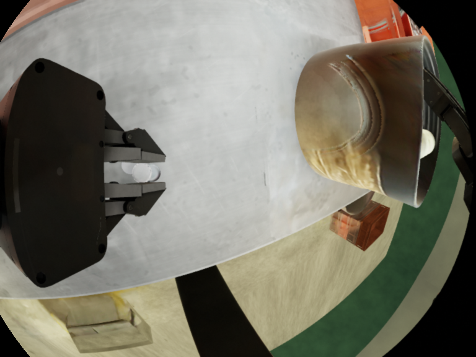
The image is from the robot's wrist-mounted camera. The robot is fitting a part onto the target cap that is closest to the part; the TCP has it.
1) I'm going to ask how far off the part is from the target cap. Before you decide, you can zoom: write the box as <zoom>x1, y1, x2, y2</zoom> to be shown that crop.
<zoom>100, 130, 200, 230</zoom>
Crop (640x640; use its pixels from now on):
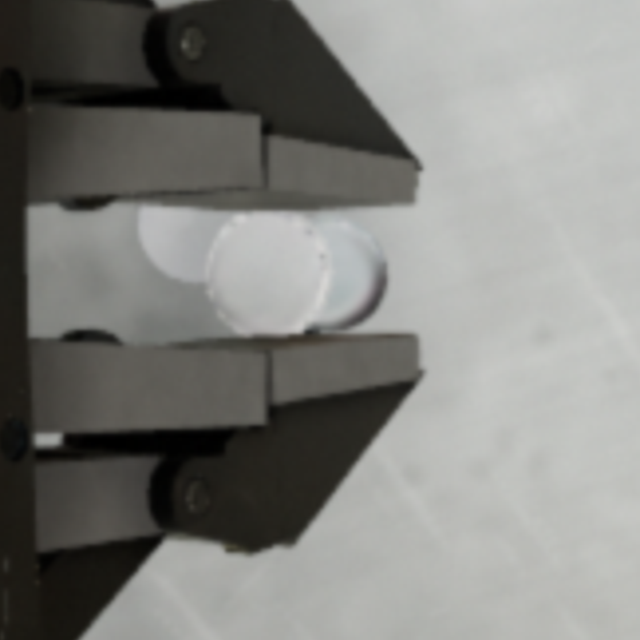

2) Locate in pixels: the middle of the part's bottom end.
(271, 273)

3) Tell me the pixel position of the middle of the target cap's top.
(330, 277)

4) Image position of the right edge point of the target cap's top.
(387, 269)

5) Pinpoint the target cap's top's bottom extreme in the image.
(337, 334)

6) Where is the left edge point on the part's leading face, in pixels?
(210, 281)

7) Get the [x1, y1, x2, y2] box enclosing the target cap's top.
[272, 218, 387, 334]

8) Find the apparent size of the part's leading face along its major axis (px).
133 px

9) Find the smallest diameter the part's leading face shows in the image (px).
123 px

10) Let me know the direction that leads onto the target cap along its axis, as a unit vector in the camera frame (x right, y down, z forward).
[-0.42, -0.28, 0.87]

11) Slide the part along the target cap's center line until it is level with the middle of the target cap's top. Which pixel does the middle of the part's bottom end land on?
(277, 245)

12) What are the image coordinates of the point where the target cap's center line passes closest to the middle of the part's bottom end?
(328, 308)

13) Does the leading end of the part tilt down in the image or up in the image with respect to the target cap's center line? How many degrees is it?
Can't tell exactly from this view: somewhere between 6 degrees down and 37 degrees down. A closer look or another angle would help.

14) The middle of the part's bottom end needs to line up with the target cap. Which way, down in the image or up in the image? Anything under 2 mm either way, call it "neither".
down

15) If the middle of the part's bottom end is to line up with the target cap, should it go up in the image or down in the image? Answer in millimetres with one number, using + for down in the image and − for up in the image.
6.3

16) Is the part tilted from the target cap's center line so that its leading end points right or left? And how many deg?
Can't tell exactly from this view: probably between 10 degrees left and 22 degrees right. A closer look or another angle would help.
